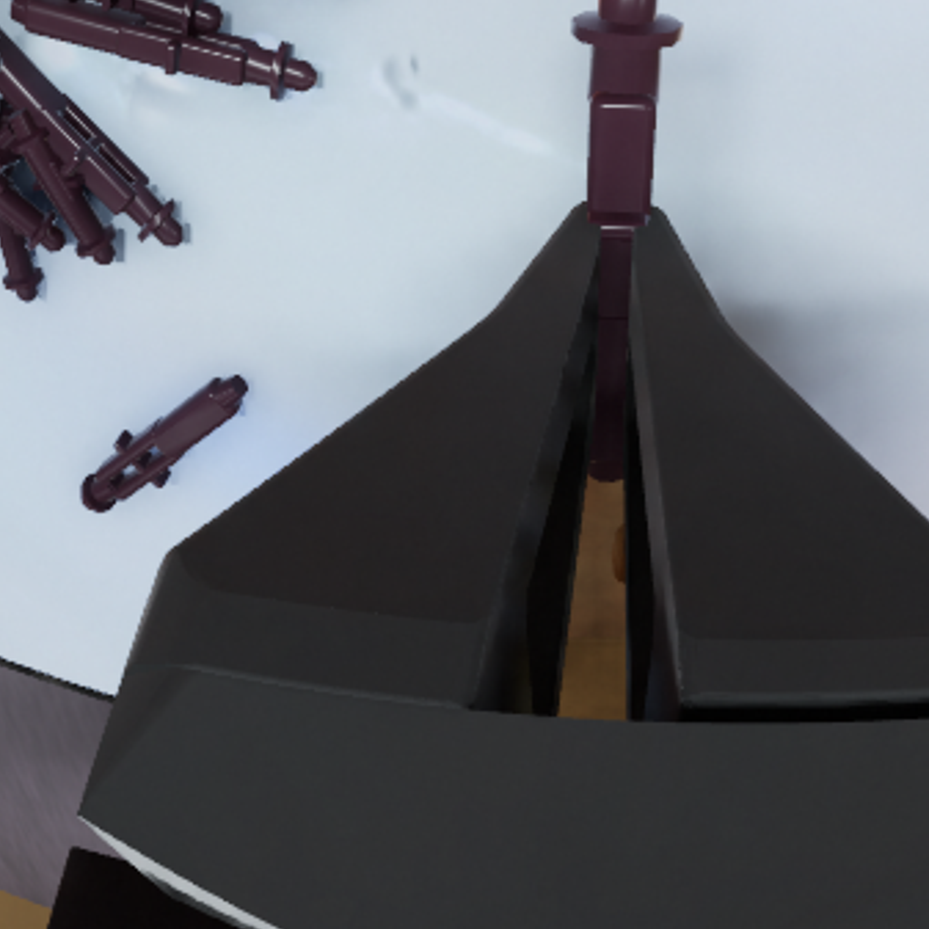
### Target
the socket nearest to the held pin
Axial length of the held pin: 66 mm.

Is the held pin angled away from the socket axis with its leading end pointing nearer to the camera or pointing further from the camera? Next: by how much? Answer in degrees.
1° further

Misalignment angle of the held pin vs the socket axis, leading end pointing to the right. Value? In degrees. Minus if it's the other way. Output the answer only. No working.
-6

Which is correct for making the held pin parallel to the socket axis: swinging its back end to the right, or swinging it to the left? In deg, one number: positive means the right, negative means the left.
-6

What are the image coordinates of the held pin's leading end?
(607, 470)

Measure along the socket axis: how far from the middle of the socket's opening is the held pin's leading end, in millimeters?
15 mm

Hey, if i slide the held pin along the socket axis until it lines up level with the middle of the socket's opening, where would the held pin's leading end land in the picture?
(615, 553)

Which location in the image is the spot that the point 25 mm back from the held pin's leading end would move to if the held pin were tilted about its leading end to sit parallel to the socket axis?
(594, 306)

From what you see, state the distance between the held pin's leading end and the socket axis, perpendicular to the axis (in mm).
5
